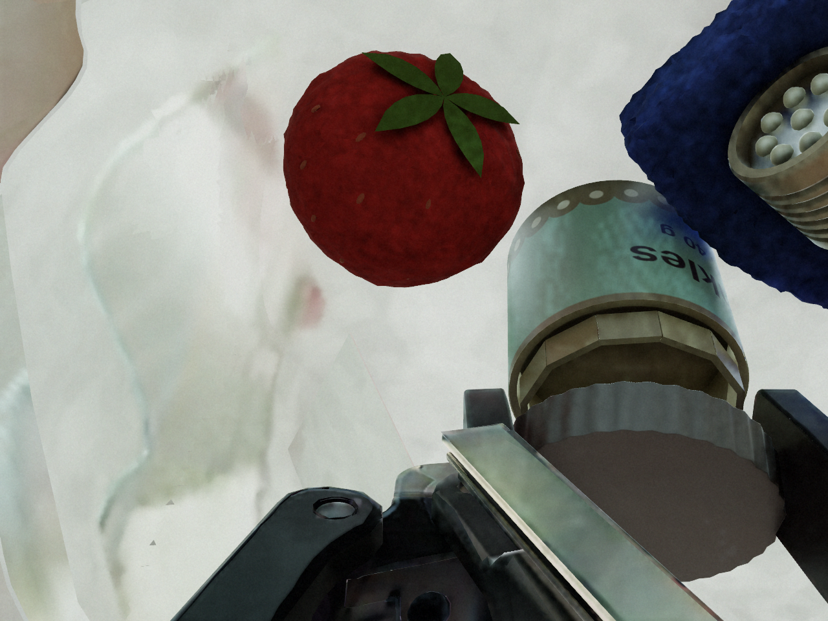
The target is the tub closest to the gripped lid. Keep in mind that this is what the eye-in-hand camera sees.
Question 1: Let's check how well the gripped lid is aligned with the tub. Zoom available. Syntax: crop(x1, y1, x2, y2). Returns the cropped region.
crop(290, 171, 740, 621)
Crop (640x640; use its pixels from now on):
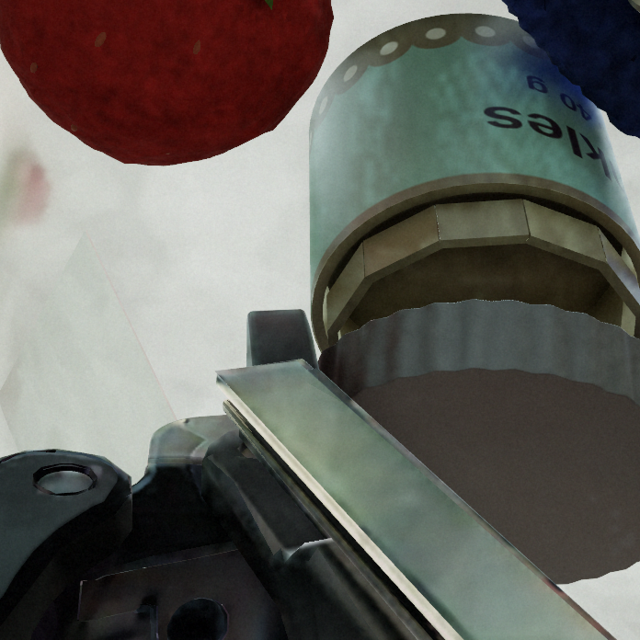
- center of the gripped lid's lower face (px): x=488, y=422
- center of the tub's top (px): x=484, y=353
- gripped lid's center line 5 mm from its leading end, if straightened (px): x=493, y=453
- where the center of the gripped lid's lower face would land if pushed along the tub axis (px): x=477, y=344
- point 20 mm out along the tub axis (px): x=502, y=472

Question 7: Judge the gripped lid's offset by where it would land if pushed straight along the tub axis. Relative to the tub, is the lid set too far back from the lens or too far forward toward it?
Too far forward toward the lens, 2.0 mm.
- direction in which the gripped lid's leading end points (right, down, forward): [0.15, -0.72, 0.68]
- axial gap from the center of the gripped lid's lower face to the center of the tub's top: 13.6 mm

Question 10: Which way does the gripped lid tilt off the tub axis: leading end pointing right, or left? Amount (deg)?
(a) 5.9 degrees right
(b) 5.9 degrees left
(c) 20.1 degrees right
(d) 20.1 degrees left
a

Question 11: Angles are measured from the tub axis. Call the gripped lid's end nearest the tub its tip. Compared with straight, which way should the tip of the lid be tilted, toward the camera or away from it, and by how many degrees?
Away from the camera, 5.0°

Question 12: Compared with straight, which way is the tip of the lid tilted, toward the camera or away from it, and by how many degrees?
Toward the camera, 5.0°
